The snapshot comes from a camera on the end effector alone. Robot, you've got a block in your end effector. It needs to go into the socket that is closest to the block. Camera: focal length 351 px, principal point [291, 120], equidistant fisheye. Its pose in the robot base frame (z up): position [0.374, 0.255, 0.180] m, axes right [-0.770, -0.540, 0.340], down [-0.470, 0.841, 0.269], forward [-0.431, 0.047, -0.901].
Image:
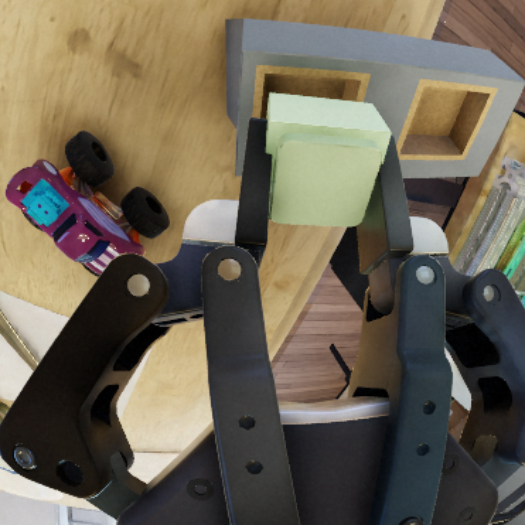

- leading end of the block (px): [314, 143]
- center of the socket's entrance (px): [306, 117]
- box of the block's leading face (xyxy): [259, 92, 373, 187]
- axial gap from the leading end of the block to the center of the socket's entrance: 14.7 mm
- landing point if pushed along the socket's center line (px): [307, 117]
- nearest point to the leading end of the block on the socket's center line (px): [313, 143]

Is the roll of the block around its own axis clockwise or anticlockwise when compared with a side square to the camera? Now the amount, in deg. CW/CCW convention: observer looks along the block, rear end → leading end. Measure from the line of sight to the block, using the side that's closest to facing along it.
clockwise, 21°

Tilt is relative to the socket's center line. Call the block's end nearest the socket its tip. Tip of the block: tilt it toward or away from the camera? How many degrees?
Toward, 10°

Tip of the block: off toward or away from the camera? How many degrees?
Away, 10°

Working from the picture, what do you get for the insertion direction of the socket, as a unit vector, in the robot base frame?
[0.00, -0.39, -0.92]

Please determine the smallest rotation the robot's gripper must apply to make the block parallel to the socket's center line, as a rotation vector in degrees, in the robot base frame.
[-6, -8, 3]

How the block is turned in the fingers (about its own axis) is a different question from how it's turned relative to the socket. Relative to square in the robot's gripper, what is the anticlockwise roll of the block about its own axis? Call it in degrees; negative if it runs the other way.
1

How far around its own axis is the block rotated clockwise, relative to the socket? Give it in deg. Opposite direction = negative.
1

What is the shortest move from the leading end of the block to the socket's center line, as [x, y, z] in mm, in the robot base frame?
[0.2, 0.1, -0.1]
